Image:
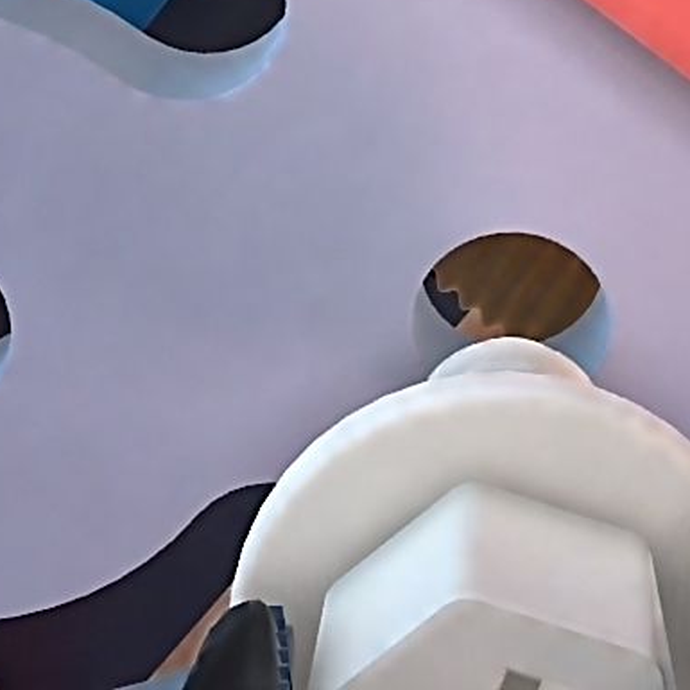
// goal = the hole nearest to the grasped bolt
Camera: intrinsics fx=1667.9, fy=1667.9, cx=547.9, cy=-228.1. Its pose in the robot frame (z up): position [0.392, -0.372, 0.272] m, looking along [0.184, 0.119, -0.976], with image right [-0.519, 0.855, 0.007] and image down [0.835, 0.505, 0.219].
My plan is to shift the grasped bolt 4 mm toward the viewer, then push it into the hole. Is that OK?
Not yet. Tilt the grasped bolt's rear end 4° away from the viewer, pivoting on its leading end. Then make that move, and push it straight in.
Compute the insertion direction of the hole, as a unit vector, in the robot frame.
[0.00, 0.00, -1.00]
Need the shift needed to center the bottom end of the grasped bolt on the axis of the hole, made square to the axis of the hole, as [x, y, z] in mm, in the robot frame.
[-3.7, -1.7, 0.0]
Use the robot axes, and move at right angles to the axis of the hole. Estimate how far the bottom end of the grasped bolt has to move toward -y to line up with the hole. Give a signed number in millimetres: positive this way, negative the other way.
2
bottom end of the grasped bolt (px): x=504, y=409
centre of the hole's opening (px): x=511, y=322
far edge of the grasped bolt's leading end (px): x=502, y=488
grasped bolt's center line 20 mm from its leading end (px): x=498, y=574
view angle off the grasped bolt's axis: 29°
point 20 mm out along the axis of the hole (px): x=506, y=484
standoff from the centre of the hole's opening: 5 mm
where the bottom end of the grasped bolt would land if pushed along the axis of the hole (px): x=505, y=368
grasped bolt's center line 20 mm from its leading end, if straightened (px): x=498, y=593
